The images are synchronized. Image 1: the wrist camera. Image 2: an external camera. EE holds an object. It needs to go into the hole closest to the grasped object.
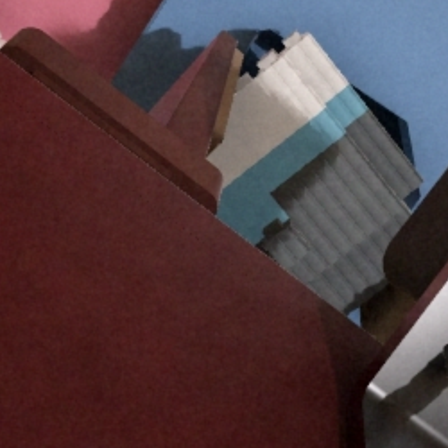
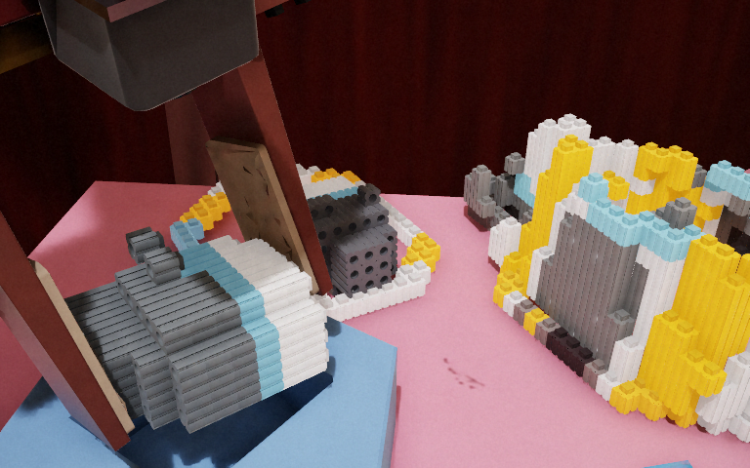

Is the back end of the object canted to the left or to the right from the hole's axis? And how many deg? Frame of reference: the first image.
0.7° right

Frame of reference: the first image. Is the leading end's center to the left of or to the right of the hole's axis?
left

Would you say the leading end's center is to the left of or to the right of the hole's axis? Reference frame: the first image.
left

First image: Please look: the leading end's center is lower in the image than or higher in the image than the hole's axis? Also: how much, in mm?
0.5 mm lower

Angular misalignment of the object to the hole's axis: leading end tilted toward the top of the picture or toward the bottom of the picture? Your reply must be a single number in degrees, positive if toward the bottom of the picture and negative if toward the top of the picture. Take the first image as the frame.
-1.2

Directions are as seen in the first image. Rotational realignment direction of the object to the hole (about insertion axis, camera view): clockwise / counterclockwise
counterclockwise

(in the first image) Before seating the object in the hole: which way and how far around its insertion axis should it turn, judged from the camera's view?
counterclockwise 17.9°

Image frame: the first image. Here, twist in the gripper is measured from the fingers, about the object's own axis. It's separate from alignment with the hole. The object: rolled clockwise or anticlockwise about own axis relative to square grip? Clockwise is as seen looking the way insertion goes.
clockwise
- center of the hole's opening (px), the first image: (304, 170)
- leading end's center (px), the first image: (295, 179)
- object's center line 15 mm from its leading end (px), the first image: (297, 195)
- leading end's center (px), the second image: (203, 363)
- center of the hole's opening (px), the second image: (207, 397)
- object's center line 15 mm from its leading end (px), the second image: (194, 311)
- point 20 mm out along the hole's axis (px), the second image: (198, 329)
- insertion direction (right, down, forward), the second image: [-0.01, 0.87, 0.49]
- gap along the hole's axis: 8.8 mm
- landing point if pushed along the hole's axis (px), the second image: (207, 391)
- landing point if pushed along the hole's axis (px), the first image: (295, 172)
